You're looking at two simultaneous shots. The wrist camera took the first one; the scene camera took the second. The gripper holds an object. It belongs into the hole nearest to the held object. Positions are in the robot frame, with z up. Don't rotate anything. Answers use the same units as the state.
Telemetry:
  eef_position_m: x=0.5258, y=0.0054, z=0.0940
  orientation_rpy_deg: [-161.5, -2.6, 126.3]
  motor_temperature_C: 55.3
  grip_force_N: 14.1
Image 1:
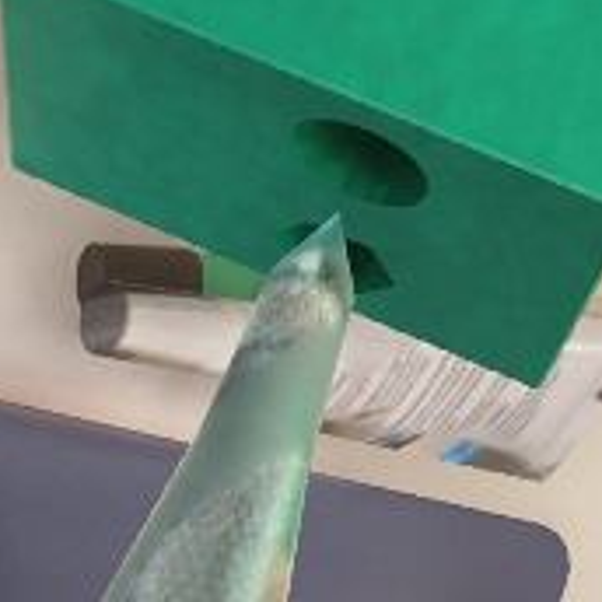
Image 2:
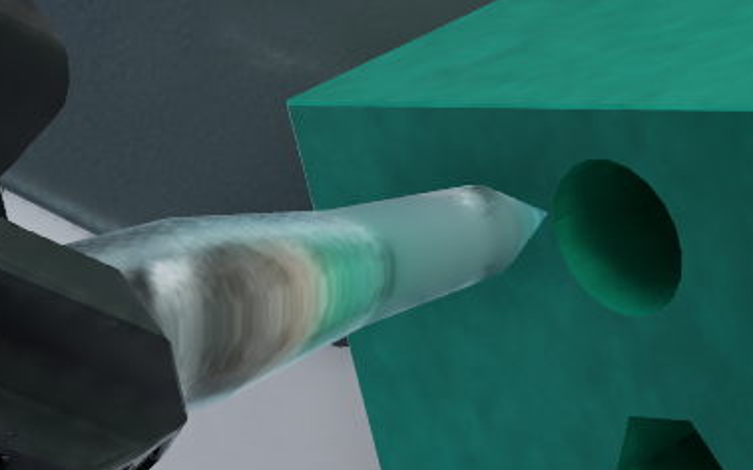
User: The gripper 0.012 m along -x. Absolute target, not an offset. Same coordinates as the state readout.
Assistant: x=0.5138, y=0.0054, z=0.0940
